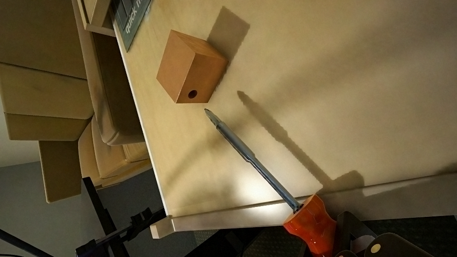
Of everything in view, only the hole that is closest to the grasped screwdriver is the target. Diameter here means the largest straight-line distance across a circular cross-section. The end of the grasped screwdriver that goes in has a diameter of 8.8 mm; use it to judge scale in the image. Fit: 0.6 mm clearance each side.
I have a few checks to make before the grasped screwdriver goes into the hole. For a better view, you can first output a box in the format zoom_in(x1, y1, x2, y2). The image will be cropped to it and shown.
zoom_in(150, 60, 250, 160)
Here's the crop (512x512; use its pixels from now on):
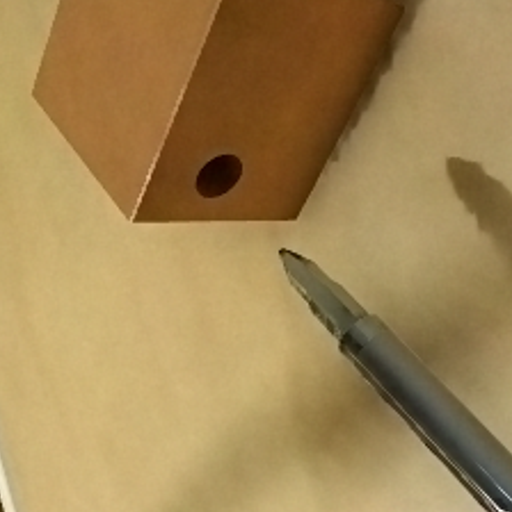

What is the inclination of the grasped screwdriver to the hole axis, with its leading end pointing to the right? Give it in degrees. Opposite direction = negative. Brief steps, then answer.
Leading end at (281,251)
50 mm back along its center line: (472,453)
If it were straight, that would be at (461,460)
The difference has a component of 12.6 px to the right
At about 6.58 px/mm, that's 12.6 / 6.58 = 1.9 mm
Its tail end leans asin(1.9 / 50) = 2° that way, so its leading end points to the left
Final answer: -2

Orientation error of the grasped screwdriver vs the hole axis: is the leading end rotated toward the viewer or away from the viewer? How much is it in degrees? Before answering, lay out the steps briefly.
If it were straight, the grasped screwdriver would be seen about 56° from end-on
It's seen about 57° from end-on
Its tail end leans 57 - 56 = 1° away from the viewer, so its leading end points toward the viewer
Final answer: Toward, 1°

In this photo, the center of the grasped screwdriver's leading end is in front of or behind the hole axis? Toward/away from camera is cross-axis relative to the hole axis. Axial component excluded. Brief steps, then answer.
Leading end at (281,251), hole at (219,176)
Gap along the axis ≈ 22.7 mm
Pushed straight in, it lands at (214,172)
Its miss has a component of 6.0 px toward the viewer
Scale that way ≈ 3.59 px/mm
Offset = 6.0 / 3.59 = 1.7 mm
Final answer: In front

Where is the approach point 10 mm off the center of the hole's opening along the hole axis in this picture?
(247,209)

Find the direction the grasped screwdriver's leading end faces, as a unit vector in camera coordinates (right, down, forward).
[-0.63, -0.66, 0.40]
